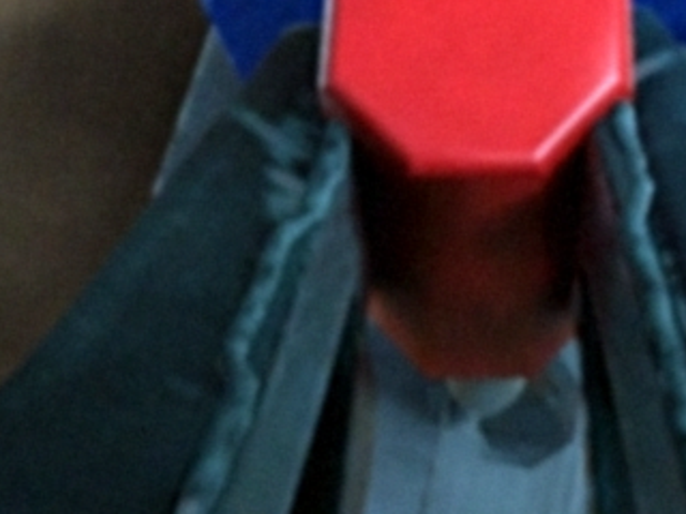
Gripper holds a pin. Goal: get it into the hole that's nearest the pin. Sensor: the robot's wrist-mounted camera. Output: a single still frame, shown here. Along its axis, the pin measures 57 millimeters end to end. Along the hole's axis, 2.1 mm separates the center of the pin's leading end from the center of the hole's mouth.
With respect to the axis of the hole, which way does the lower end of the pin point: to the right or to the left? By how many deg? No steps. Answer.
1° left

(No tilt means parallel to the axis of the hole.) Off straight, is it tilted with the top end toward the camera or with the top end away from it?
Top away

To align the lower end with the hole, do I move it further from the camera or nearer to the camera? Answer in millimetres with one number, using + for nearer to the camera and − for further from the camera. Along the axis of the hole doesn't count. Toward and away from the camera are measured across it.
-0.3
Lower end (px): [486, 399]
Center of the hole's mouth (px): [519, 401]
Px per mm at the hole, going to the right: 13.3
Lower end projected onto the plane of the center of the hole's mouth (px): [486, 407]
